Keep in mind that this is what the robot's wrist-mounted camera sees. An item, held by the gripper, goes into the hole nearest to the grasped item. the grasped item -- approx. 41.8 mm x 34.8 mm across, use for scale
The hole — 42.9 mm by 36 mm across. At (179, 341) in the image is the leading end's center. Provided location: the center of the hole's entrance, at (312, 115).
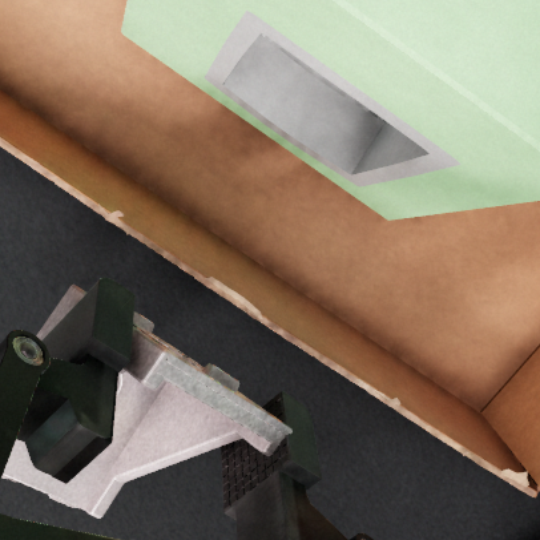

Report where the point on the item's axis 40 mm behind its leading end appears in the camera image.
(64, 520)
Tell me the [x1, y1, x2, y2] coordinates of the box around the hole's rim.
[218, 32, 431, 177]
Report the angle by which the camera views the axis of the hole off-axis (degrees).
73°
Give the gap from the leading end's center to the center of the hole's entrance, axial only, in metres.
0.051 m
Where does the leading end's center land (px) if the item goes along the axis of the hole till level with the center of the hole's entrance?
(323, 123)
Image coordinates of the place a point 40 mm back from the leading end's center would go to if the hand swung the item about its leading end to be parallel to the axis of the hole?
(62, 519)
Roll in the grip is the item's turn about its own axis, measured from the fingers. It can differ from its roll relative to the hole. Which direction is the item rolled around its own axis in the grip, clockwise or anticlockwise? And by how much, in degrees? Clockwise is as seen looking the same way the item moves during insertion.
Clockwise, 14°
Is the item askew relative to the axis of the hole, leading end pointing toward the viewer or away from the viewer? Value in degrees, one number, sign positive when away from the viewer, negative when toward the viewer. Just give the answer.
0
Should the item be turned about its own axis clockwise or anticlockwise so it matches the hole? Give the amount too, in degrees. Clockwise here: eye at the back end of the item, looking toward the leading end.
Anticlockwise, 28°
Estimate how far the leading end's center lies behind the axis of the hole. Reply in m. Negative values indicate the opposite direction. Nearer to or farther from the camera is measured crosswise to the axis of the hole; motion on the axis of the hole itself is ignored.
0.000
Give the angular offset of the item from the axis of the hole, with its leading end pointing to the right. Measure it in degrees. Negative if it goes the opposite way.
0
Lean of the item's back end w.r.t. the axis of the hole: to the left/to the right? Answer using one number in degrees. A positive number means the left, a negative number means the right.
0
